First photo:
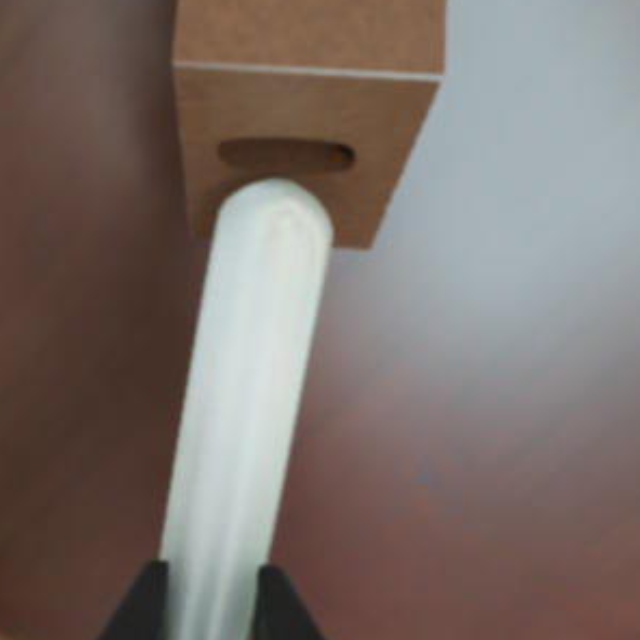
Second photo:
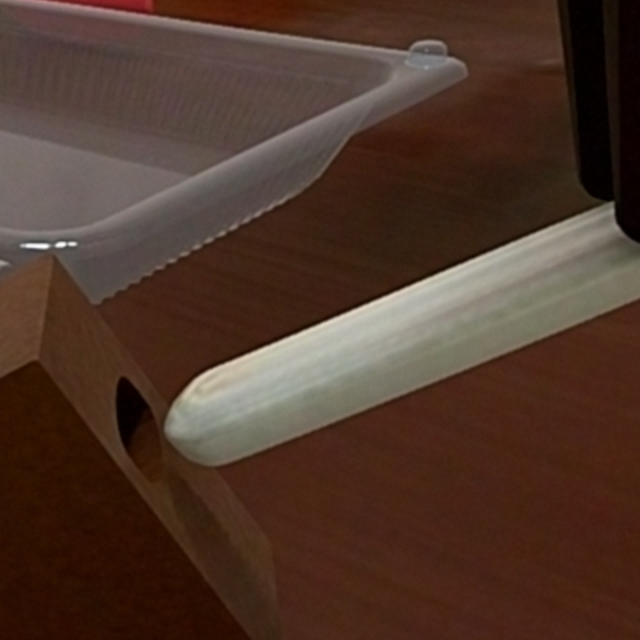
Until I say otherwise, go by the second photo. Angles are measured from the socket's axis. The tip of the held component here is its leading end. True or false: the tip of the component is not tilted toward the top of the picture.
False
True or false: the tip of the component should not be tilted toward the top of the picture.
True
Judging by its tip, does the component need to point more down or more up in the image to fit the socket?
down
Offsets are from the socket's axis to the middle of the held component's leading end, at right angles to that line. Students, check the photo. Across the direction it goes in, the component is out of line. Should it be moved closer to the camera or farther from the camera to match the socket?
Closer
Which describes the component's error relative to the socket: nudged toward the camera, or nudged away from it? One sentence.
It's nudged away from the camera.
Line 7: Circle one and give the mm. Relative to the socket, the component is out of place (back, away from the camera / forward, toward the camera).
Back, away from the camera, 1.3 mm
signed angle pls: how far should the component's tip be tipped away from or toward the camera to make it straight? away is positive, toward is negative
-6°
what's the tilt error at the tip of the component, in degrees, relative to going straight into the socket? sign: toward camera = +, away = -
-6°
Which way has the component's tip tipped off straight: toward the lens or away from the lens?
Away from the lens, by 6°.
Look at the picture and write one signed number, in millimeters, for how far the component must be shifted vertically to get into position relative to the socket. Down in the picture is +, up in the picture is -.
-2.4 mm
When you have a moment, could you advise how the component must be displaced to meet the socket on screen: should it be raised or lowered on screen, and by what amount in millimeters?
Raised, 2.4 mm
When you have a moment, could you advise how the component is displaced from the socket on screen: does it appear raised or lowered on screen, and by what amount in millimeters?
Lowered, 2.4 mm
